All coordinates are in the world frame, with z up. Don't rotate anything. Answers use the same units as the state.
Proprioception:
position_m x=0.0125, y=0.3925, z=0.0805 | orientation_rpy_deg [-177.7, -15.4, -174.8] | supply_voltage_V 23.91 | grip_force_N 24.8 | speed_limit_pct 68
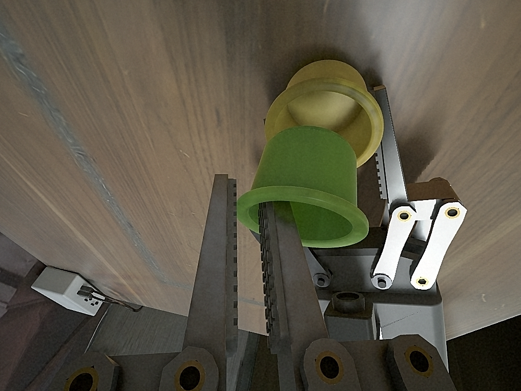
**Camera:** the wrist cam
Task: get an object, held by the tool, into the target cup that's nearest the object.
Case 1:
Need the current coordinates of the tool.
x=0.0125, y=0.3925, z=0.0805
